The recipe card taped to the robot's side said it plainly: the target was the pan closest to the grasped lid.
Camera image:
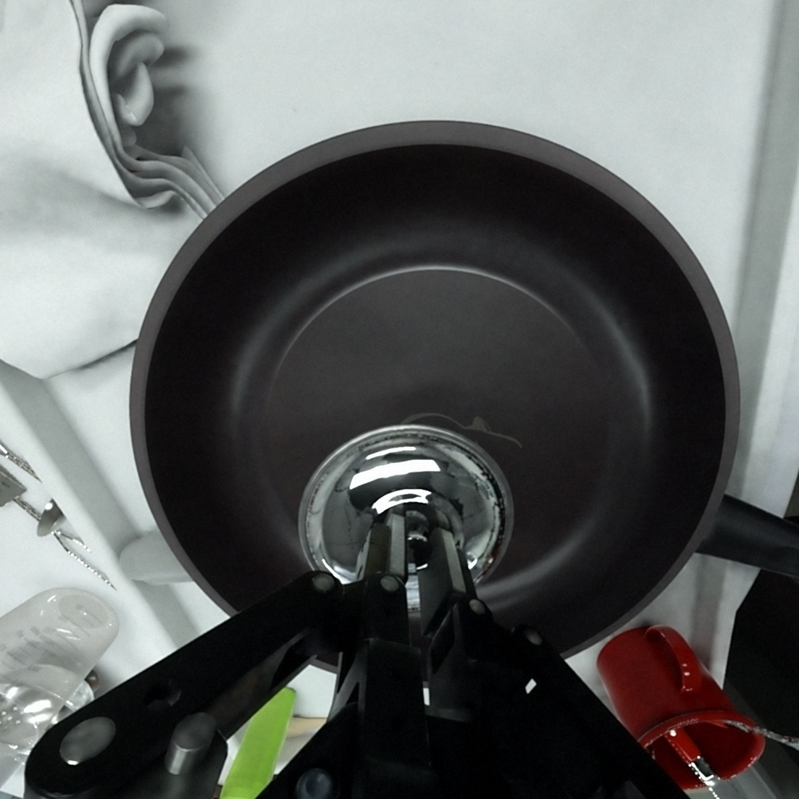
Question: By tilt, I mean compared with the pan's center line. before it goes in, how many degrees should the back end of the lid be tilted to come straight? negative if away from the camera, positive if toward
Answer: -4.2°
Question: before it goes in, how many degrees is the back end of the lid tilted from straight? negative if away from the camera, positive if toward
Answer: +4.2°
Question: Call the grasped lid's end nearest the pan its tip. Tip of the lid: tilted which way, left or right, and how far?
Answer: 6.0° to the left
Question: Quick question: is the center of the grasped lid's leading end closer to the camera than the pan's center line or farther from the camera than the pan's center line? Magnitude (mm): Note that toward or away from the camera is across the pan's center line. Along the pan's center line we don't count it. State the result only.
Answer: 3 mm closer
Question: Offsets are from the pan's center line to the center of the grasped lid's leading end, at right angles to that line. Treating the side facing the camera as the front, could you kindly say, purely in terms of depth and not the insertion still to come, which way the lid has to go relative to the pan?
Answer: Toward the back
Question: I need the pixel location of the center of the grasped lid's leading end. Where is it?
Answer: (409, 526)
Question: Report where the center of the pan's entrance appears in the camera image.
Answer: (439, 494)
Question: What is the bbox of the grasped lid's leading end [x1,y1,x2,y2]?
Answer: [300, 422, 512, 611]
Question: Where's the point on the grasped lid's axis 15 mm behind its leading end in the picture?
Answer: (411, 544)
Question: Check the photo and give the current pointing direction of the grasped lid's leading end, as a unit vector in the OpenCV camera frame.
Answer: [-0.12, -0.33, 0.93]
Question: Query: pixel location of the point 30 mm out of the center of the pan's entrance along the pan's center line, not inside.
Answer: (440, 525)
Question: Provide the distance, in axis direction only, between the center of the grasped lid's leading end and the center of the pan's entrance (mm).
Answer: 35
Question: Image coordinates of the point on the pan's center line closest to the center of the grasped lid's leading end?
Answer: (441, 532)
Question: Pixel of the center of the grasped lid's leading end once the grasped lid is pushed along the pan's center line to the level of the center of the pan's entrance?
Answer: (413, 489)
